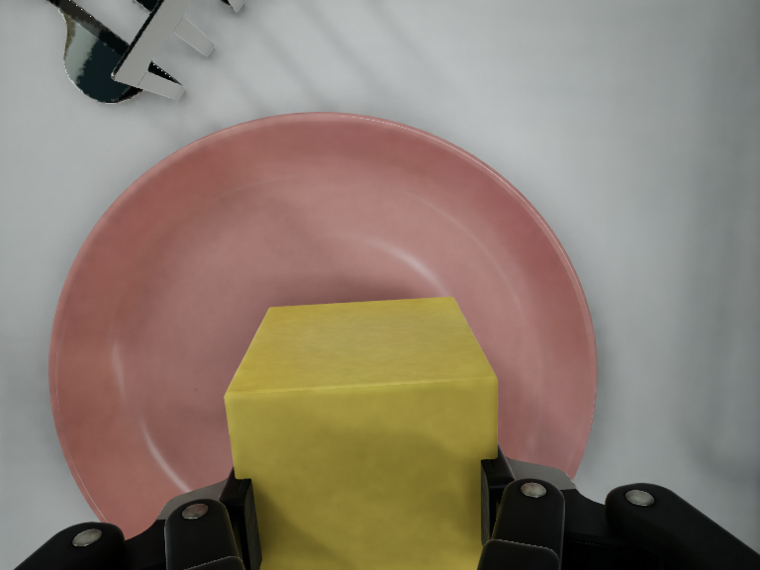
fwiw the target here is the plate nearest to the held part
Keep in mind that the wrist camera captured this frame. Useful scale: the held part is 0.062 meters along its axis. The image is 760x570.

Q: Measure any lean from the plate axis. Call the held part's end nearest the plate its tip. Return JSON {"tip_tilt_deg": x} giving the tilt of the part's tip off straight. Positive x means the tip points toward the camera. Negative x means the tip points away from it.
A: {"tip_tilt_deg": 4.4}
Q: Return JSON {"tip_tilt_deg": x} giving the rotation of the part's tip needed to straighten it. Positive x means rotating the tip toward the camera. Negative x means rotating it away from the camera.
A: {"tip_tilt_deg": -4.4}
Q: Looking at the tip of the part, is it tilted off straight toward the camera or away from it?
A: Toward
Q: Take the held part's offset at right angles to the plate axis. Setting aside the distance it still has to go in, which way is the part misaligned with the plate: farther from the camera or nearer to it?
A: Nearer
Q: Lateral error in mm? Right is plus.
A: 13.3 mm
